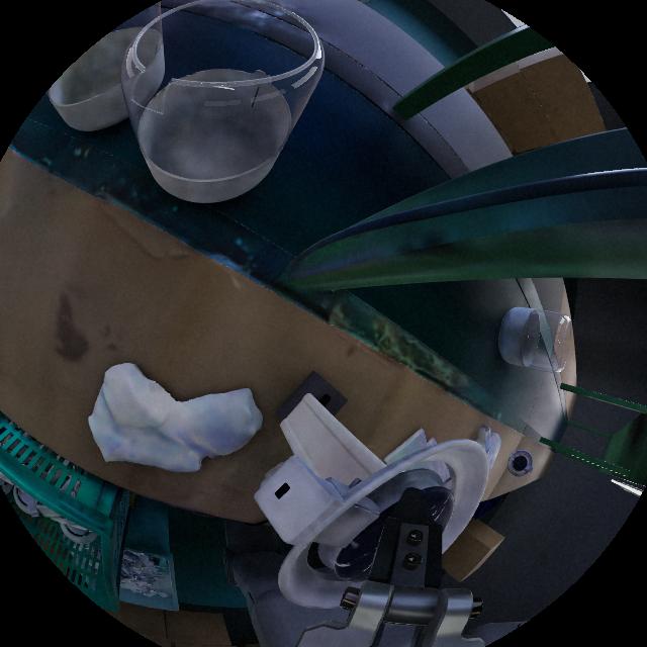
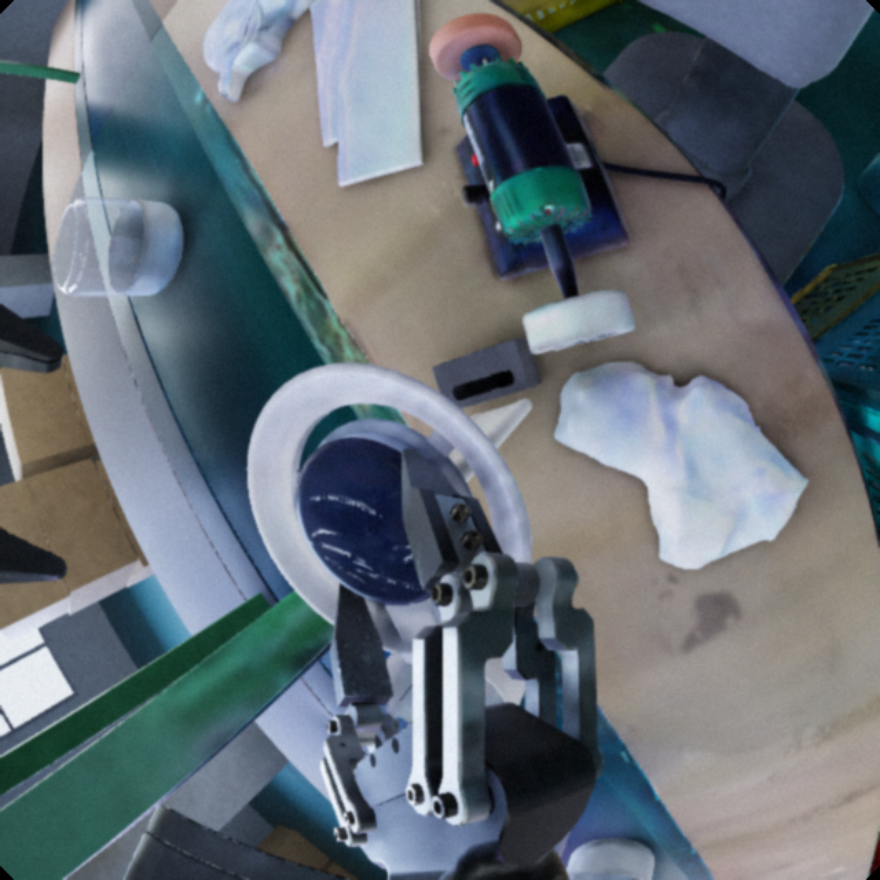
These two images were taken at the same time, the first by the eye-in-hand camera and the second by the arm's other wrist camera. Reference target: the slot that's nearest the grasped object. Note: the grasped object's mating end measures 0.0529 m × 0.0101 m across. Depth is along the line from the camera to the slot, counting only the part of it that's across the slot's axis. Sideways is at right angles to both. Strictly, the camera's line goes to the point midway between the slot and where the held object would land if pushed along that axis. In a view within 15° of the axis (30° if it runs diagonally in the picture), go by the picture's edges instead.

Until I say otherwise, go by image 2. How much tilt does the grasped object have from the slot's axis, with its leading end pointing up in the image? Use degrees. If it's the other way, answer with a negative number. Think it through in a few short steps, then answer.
Leading end at (501, 412)
50 mm back along its center line: (482, 429)
If it were straight, that would be at (480, 424)
The difference has a component of 5.3 px down in the image
At about 1.44 px/mm, that's 5.3 / 1.44 = 3.7 mm
Its tail end leans asin(3.7 / 50) = 4° that way, so its leading end points up in the image
Final answer: 4
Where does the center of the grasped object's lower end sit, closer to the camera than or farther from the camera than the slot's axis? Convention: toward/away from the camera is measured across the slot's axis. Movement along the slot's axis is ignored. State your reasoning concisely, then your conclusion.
Image 2: leading end at (501, 412), slot at (482, 385)
Image 1: leading end at (296, 411), slot at (314, 411)
Let g be the gap along the axis, d the offset away from image 2's camera, and s the offset downward in image 2
s ≈ 26.2 mm
In image 2 it looks -7.6 mm out along the axis: 0.34 g + 0.94 d - 0.1 s = -7.6
In image 1 it looks -13.9 mm out along the axis: 0.57 g - 0.22 d - 0.79 s = -13.9
Solving: g = 8.7 mm, d = -8.4 mm
Final answer: Closer
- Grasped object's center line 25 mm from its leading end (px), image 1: (302, 420)
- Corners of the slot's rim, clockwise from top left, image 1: (325, 392), (332, 398), (302, 430), (295, 425)
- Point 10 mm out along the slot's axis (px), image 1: (317, 415)
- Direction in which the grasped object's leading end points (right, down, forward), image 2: [0.39, -0.29, 0.87]
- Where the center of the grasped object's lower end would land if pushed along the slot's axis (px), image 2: (504, 410)
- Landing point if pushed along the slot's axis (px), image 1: (294, 408)
